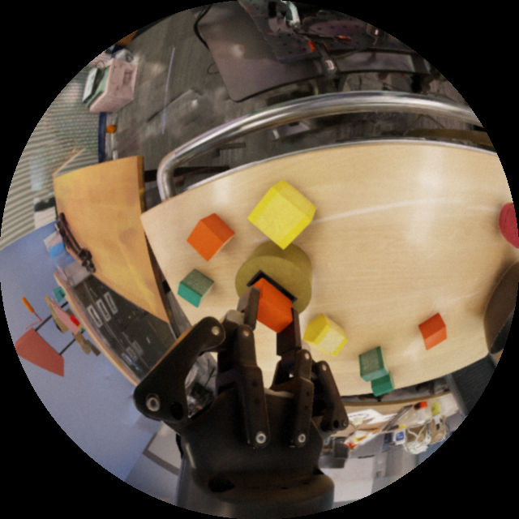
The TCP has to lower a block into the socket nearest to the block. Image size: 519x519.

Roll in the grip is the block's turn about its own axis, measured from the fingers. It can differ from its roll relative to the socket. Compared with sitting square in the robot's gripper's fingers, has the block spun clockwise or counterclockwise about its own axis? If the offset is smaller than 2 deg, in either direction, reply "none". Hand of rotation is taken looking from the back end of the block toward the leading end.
Clockwise

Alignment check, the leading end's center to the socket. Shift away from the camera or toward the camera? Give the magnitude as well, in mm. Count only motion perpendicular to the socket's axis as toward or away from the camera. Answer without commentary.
0 mm

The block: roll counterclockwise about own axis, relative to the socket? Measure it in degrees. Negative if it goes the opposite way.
-9

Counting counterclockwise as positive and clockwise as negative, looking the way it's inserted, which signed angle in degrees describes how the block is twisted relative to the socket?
-9°

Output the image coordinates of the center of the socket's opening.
[271, 292]

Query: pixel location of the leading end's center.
[270, 294]

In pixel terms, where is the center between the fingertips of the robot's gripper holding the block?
[268, 303]

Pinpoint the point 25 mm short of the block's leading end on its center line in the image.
[269, 316]

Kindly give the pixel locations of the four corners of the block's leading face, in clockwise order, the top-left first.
[247, 288], [262, 276], [291, 300], [276, 310]

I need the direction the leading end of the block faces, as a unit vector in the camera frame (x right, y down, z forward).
[0.06, -0.50, 0.86]

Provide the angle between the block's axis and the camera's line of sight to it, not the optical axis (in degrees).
42 deg

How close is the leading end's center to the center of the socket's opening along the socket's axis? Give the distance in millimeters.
5 mm

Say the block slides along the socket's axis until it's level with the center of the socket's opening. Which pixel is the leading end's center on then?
[271, 291]

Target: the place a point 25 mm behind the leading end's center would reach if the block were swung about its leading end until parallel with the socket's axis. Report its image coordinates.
[262, 314]
